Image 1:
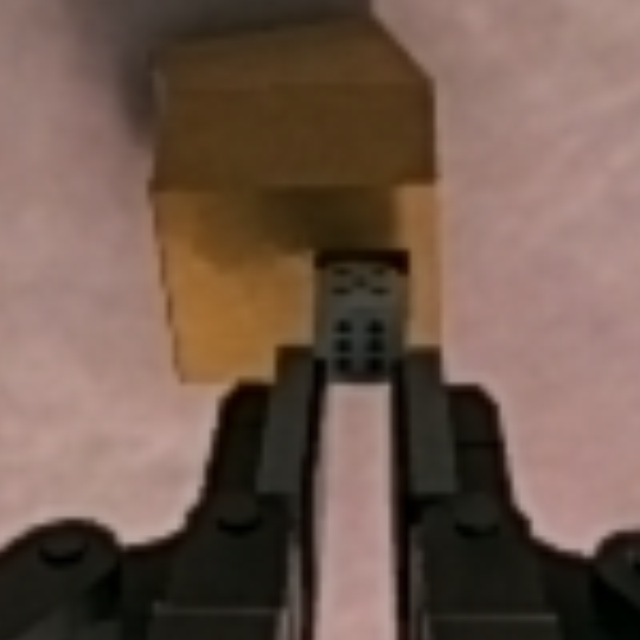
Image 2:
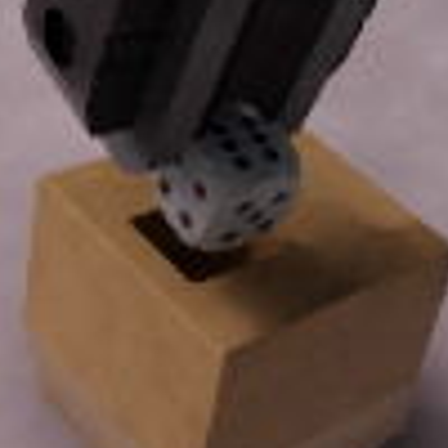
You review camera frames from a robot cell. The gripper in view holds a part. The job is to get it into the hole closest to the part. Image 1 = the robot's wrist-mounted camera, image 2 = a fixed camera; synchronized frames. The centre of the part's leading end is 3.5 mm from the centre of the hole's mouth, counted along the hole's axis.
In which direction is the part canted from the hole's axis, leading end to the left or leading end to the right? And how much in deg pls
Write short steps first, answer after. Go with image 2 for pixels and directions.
Leading end at (211, 210)
10 mm back along its center line: (237, 156)
If it were straight, that would be at (224, 141)
The difference has a component of 15.7 px to the right
At about 8.87 px/mm, that's 15.7 / 8.87 = 1.8 mm
Its tail end leans asin(1.8 / 10) = 10° that way, so its leading end points to the left
Answer: Left, 10 degrees
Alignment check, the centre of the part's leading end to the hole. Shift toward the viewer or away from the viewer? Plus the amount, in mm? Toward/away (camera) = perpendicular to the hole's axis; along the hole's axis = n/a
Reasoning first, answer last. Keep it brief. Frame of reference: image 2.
Image 2: leading end at (211, 210), hole at (206, 234)
Image 1: leading end at (360, 302), hole at (361, 285)
Let g be the gap along the axis, d the offset away from image 2's camera, and s the offset to the right in image 2
s ≈ 0.0 mm
In image 2 it looks 2.9 mm out along the axis: 0.79 g + 0.61 d = 2.9
In image 1 it looks -0.1 mm across the axis (right is positive): -0.65 d - 0.76 s = -0.1
Solving: g = 3.6 mm, d = 0.2 mm
Answer: Toward, 0.2 mm
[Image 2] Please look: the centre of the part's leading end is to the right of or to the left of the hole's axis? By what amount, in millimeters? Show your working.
Leading end at (211, 210), hole at (206, 234)
Gap along the axis ≈ 3.5 mm
Pushed straight in, it lands at (206, 233)
Its miss has a component of 0.4 px to the left
Scale that way ≈ 8.45 px/mm
Offset = 0.4 / 8.45 = 0.0 mm
Answer: 0.0 mm
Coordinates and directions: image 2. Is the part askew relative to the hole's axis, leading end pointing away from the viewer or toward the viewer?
Away
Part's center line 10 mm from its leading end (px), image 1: (359, 337)
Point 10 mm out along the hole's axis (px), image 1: (361, 334)
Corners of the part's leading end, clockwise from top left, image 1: (316, 260), (407, 263), (404, 344), (315, 341)
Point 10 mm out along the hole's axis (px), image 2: (219, 167)
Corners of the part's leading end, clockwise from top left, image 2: (140, 183), (227, 162), (279, 236), (192, 264)
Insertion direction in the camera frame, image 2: [-0.27, 0.83, 0.49]
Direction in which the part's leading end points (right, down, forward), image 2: [-0.45, 0.66, 0.60]
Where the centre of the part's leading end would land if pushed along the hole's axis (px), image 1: (360, 285)
